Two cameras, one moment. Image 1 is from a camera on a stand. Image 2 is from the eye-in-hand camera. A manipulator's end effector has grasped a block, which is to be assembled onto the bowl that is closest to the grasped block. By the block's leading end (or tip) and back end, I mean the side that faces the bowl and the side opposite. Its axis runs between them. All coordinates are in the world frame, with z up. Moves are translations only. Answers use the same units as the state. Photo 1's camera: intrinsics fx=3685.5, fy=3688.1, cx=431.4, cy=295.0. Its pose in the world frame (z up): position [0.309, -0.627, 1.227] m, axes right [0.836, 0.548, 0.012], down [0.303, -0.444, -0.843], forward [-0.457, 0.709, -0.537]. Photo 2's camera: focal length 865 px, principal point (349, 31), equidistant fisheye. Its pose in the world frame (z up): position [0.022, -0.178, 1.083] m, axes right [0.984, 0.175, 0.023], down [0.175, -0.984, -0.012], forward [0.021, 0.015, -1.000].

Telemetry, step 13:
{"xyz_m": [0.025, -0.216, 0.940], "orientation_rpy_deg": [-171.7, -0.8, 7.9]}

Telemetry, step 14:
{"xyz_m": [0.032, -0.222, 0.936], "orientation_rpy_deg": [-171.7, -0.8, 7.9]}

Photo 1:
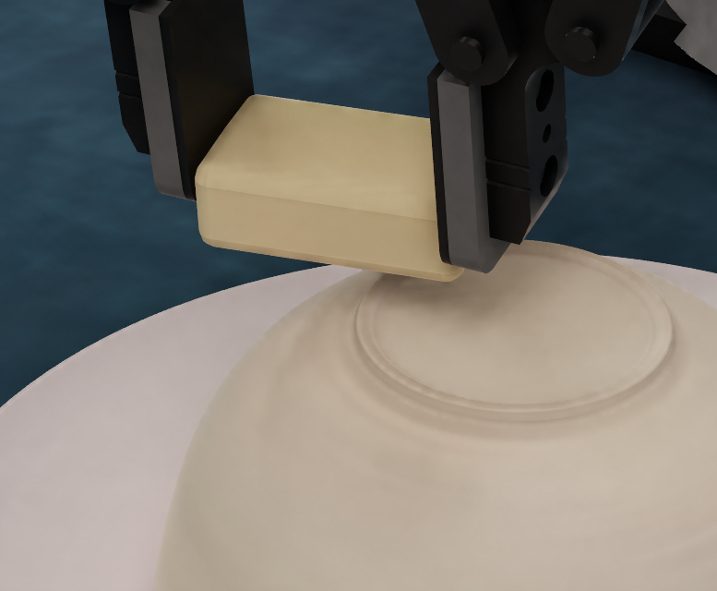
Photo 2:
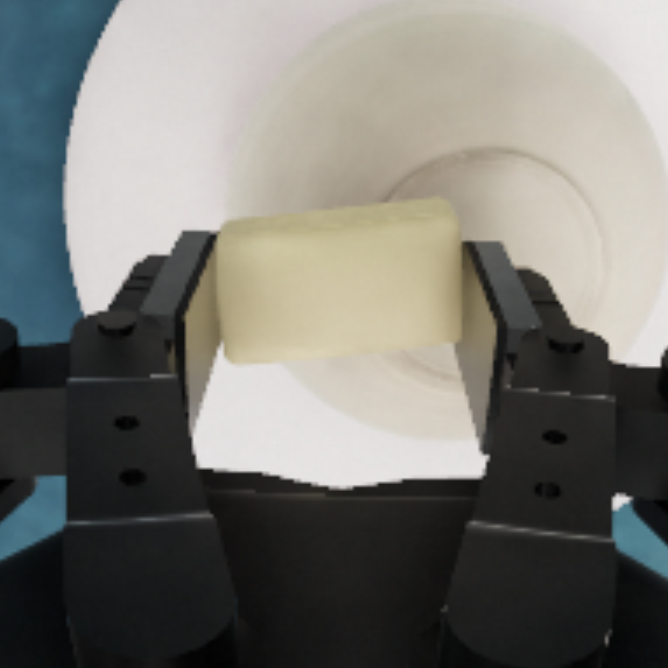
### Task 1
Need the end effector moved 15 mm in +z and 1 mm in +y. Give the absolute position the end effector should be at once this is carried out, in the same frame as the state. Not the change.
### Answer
[0.032, -0.221, 0.951]

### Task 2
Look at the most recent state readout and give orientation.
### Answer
[-171.7, -0.8, 7.9]

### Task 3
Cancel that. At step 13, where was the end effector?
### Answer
[0.025, -0.216, 0.940]
